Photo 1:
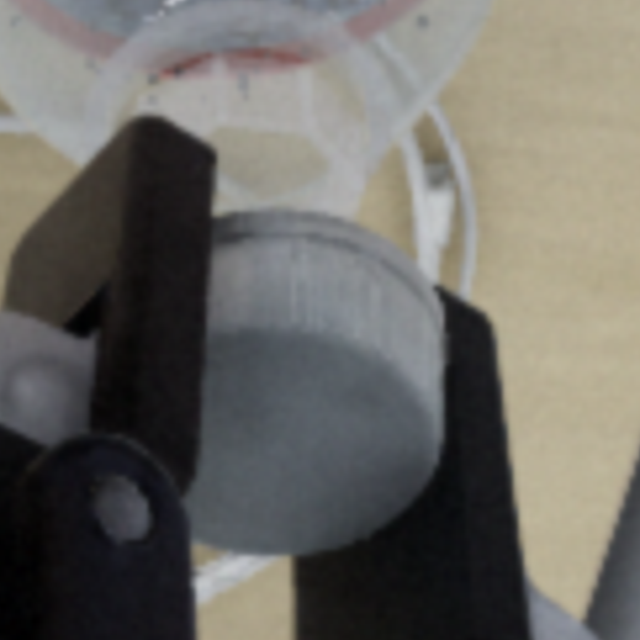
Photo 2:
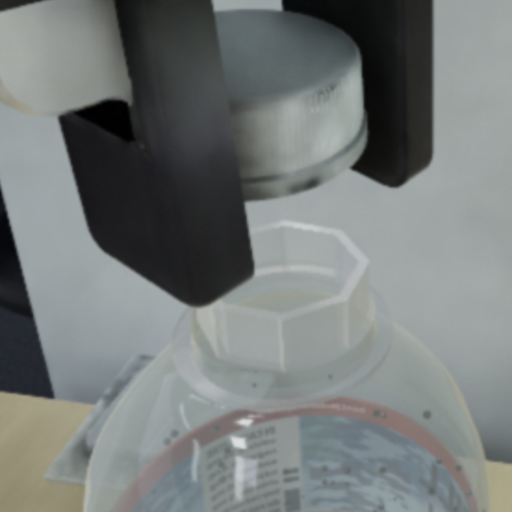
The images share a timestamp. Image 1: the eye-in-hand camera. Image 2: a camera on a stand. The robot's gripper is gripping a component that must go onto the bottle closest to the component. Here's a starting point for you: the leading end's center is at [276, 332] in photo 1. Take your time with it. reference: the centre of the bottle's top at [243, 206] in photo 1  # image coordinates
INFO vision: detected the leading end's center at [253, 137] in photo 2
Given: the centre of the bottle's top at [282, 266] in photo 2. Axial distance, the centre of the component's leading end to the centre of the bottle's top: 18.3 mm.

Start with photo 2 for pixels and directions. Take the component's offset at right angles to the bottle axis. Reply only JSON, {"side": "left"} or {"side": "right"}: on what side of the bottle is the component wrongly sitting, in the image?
{"side": "left"}
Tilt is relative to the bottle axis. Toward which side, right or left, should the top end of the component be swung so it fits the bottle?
right
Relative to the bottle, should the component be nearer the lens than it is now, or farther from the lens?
Nearer
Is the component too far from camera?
Yes
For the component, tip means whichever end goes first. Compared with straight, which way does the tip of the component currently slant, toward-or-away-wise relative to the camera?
Away from the camera
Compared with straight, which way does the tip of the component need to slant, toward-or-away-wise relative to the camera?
Toward the camera
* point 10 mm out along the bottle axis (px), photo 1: [247, 287]
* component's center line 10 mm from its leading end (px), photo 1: [273, 427]
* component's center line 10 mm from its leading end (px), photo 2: [246, 66]
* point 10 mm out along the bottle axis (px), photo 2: [279, 203]
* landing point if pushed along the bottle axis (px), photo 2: [262, 255]
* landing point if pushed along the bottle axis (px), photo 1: [266, 180]
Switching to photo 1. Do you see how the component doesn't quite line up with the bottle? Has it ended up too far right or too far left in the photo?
It's ended up too far right.
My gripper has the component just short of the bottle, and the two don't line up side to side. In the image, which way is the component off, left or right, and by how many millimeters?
Right, 2 mm
